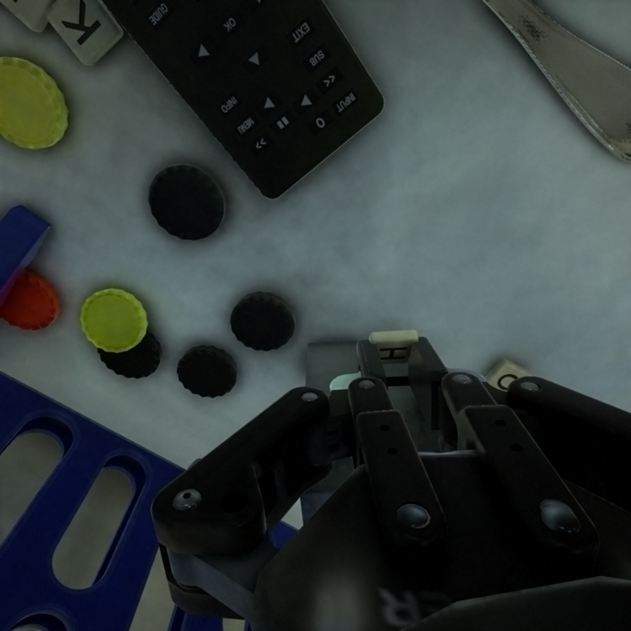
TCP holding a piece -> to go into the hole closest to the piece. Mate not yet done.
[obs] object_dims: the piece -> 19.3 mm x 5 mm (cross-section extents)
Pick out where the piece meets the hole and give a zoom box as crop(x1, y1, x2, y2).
crop(330, 270, 460, 400)
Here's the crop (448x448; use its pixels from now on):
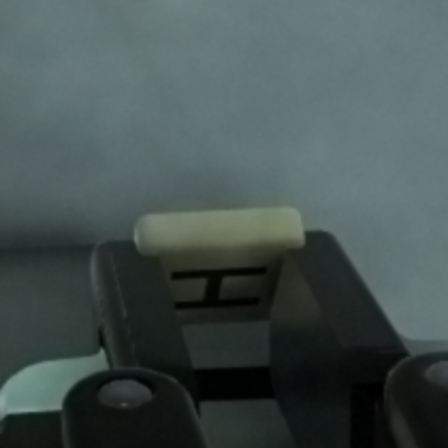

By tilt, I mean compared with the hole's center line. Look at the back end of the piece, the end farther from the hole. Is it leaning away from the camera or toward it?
Toward it

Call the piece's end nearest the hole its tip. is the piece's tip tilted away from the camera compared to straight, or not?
yes

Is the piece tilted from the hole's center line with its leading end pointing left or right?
left

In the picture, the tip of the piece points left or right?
left

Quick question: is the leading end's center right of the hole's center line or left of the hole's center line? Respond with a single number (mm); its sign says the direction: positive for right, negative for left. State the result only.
0

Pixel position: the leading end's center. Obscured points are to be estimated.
(205, 310)

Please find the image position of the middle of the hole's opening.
(204, 384)

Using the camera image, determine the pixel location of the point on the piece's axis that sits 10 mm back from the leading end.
(213, 269)

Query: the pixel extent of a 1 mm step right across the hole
7.8

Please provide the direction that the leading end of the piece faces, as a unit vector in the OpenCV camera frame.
[0.04, 0.60, 0.80]

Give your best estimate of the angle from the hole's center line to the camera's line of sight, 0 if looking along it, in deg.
52

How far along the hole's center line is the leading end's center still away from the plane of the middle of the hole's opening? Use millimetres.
12 mm

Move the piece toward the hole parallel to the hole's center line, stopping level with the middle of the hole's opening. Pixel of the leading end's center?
(202, 385)

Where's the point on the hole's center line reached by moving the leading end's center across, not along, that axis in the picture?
(207, 310)

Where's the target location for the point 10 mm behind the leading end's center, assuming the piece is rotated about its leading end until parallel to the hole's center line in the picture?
(207, 244)
